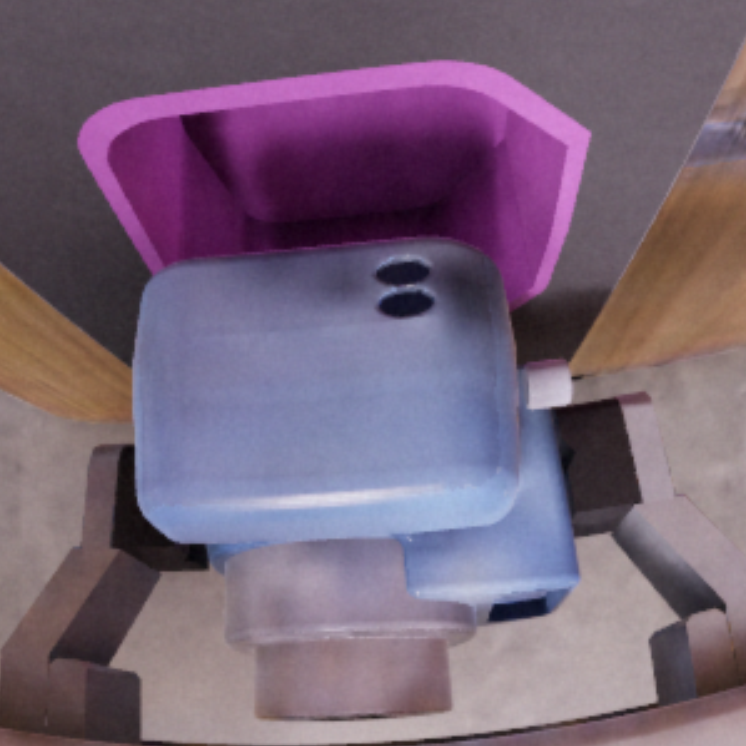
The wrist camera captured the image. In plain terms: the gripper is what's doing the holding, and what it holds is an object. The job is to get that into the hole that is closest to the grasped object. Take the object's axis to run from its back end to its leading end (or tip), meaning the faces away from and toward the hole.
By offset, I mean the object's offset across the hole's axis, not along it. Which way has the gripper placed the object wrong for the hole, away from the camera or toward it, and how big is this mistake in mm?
Away from the camera, 16 mm.

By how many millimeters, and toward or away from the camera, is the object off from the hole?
16 mm away from the camera.

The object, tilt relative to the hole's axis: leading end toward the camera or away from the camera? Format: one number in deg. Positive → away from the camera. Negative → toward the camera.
12

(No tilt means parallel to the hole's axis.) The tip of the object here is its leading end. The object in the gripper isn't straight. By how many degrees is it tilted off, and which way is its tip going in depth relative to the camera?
12°, tip away from the camera

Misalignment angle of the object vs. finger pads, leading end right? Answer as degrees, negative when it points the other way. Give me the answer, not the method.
0

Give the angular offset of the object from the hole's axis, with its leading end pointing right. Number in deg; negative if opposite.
1

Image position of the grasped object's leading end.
(367, 391)

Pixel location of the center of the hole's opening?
(358, 265)

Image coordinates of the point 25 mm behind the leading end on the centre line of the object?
(376, 543)

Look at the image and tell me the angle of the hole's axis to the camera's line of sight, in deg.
67 deg

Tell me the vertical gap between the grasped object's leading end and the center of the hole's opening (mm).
15 mm

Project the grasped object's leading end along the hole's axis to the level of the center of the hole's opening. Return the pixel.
(359, 303)

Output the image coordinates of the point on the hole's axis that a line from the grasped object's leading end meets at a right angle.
(366, 364)
